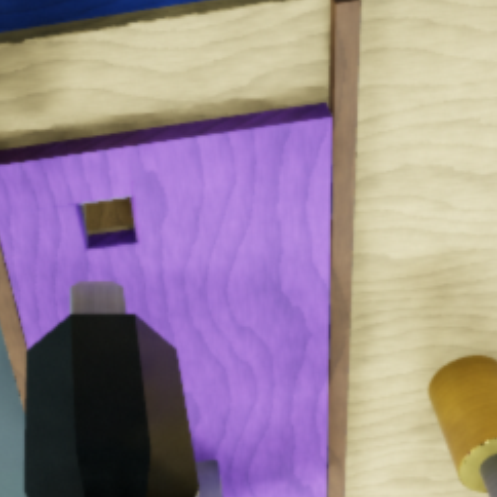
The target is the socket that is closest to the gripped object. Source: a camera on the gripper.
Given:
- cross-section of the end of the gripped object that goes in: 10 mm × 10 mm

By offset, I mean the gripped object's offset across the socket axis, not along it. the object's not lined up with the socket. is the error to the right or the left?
to the left
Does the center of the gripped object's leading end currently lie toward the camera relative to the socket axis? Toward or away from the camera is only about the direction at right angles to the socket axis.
Yes
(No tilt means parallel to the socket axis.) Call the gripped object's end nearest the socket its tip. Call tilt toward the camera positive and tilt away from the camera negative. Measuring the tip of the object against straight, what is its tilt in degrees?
-2°
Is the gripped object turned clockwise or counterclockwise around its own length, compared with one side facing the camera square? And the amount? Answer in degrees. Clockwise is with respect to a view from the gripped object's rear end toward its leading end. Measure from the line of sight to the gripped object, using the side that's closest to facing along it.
Clockwise, 4°
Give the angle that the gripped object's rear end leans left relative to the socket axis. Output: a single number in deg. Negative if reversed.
-1
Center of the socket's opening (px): (108, 224)
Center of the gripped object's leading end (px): (95, 296)
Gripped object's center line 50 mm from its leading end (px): (108, 476)
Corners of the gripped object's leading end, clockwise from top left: (74, 278), (117, 278), (115, 313), (74, 313)
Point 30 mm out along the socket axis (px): (112, 308)
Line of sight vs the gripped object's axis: 34°
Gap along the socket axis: 32.5 mm
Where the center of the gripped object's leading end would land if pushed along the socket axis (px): (92, 205)
